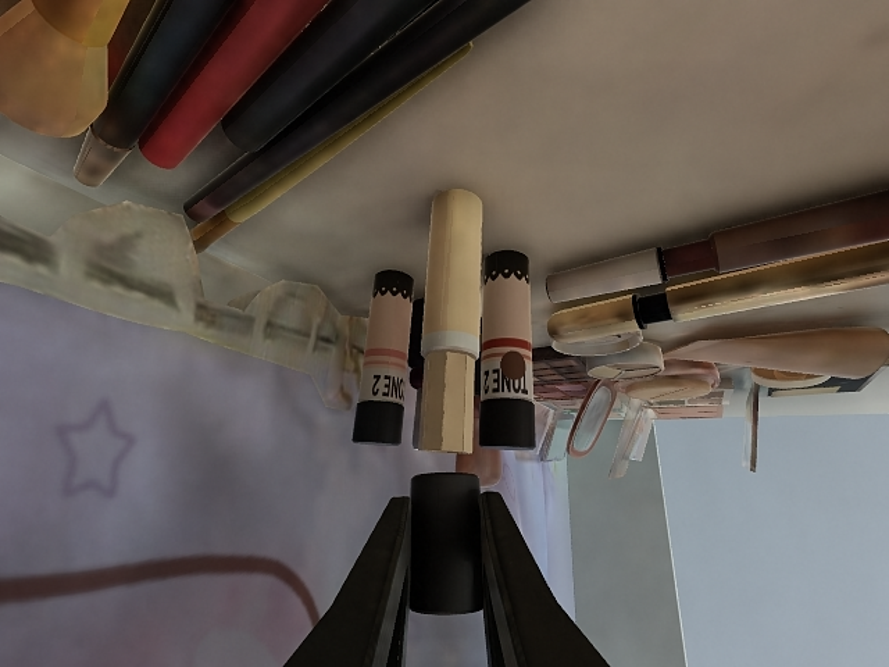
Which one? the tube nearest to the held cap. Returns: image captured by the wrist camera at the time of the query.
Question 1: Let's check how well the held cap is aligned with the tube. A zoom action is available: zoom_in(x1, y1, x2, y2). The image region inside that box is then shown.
zoom_in(310, 420, 520, 630)
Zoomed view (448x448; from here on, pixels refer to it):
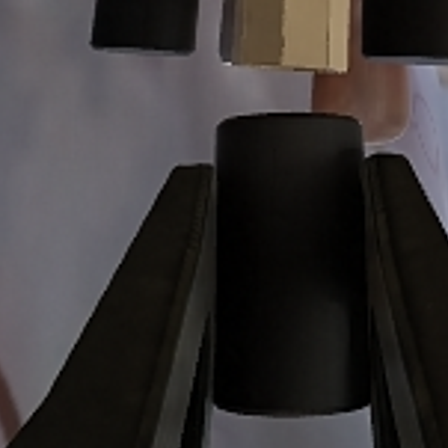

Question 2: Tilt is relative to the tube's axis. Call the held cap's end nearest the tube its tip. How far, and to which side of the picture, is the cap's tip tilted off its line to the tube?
4° to the left

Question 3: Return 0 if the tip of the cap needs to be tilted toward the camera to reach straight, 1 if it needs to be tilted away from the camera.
0

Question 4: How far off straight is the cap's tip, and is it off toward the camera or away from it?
7°, away from the camera

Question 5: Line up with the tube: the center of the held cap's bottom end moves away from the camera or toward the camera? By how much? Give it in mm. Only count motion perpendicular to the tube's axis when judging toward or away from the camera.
Can't tell exactly from this view: probably between 30 mm toward and 0 mm. A closer look or another angle would help.
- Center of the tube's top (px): (289, 69)
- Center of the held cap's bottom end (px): (289, 121)
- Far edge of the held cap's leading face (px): (289, 130)
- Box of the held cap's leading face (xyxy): [215, 111, 362, 130]
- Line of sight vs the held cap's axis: 83 deg
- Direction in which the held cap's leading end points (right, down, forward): [-0.01, -0.89, 0.46]

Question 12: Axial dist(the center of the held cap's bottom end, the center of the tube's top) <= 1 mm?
No
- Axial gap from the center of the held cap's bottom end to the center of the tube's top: 6 mm
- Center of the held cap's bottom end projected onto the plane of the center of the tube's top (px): (291, 71)
